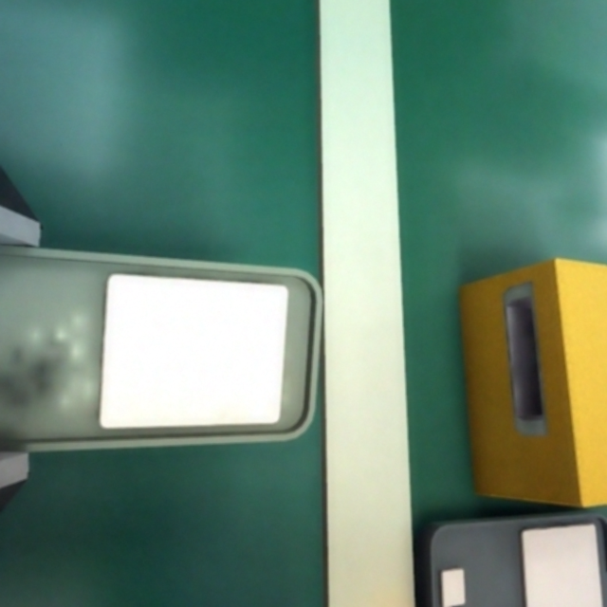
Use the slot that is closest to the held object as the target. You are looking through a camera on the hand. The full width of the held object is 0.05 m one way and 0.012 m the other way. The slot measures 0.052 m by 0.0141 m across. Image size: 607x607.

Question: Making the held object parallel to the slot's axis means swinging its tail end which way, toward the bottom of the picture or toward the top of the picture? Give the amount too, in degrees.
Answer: up, 1°
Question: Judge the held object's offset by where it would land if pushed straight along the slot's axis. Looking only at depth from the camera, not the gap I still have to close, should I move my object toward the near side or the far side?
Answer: Toward the far side.
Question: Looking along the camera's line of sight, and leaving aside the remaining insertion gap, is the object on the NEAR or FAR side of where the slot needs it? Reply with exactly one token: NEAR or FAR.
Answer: NEAR
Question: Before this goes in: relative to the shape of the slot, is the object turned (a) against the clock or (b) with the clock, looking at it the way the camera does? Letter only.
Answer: b
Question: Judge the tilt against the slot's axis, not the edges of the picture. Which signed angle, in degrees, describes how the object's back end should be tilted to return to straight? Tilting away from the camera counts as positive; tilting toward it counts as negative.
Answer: -4°
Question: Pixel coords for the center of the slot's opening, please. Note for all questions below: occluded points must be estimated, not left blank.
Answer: (523, 358)
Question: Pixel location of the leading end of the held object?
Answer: (311, 353)
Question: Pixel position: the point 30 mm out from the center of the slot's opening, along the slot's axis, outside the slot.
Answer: (471, 357)
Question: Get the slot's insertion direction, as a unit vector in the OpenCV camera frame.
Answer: [0.88, 0.06, 0.48]
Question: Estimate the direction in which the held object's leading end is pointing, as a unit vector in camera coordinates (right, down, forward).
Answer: [0.91, 0.05, 0.41]
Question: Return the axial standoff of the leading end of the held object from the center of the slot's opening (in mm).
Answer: 118.0 mm
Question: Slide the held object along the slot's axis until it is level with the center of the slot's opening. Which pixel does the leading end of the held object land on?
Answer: (572, 360)
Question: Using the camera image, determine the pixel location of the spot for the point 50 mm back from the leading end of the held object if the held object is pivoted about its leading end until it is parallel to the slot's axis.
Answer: (146, 348)
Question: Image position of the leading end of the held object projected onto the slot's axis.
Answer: (275, 351)
